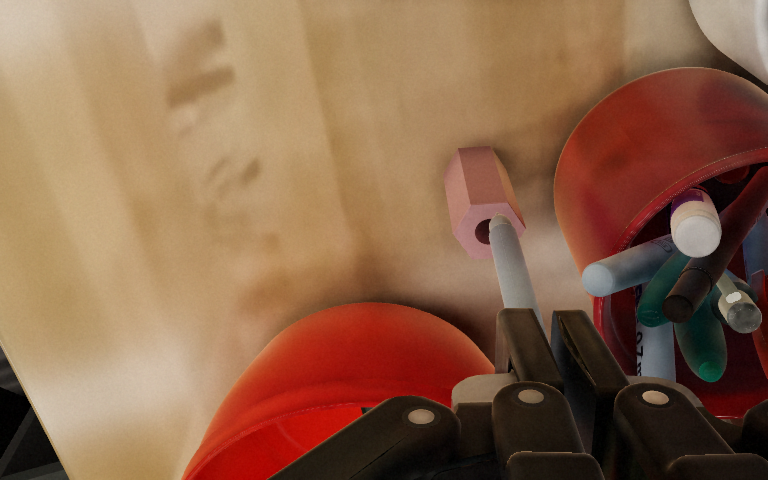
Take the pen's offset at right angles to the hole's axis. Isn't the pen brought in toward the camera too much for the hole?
Yes
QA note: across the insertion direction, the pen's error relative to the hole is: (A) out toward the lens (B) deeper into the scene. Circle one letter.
A
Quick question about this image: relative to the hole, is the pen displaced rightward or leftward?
It's displaced rightward.
